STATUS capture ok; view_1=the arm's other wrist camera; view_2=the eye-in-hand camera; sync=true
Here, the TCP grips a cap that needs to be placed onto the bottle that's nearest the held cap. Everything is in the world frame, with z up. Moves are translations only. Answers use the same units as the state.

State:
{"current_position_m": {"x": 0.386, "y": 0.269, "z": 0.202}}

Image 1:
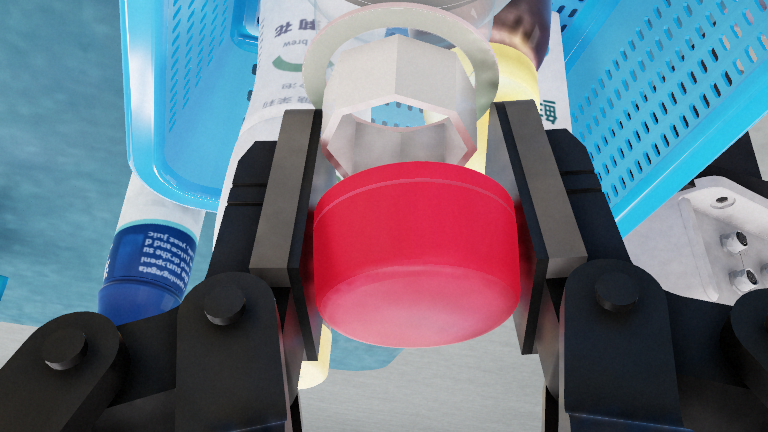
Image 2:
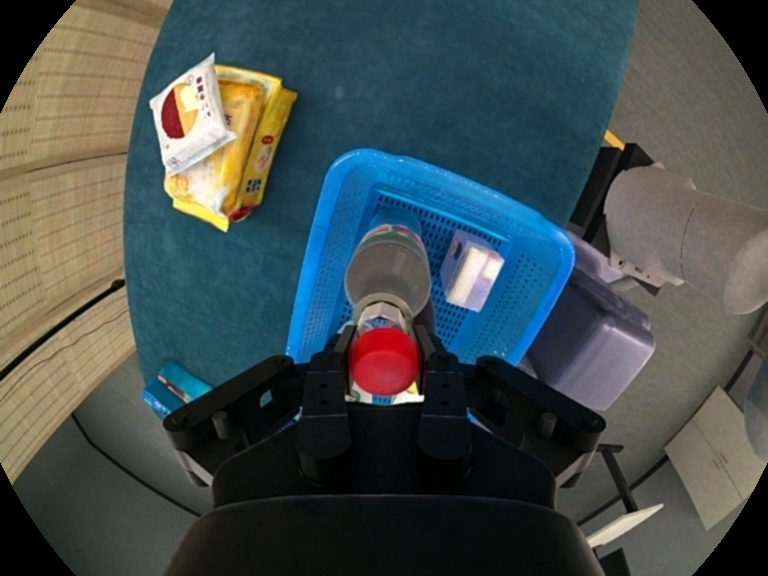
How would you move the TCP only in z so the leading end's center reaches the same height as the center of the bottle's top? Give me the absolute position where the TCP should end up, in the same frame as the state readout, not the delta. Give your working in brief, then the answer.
Now at {"x": 0.386, "y": 0.269, "z": 0.202}
Move by {"x": 0.000, "y": 0.000, "z": -0.011}
x: 0.386 + 0.000 = 0.386
y: 0.269 + 0.000 = 0.269
z: 0.202 - 0.011 = 0.191
Answer: {"x": 0.386, "y": 0.269, "z": 0.191}
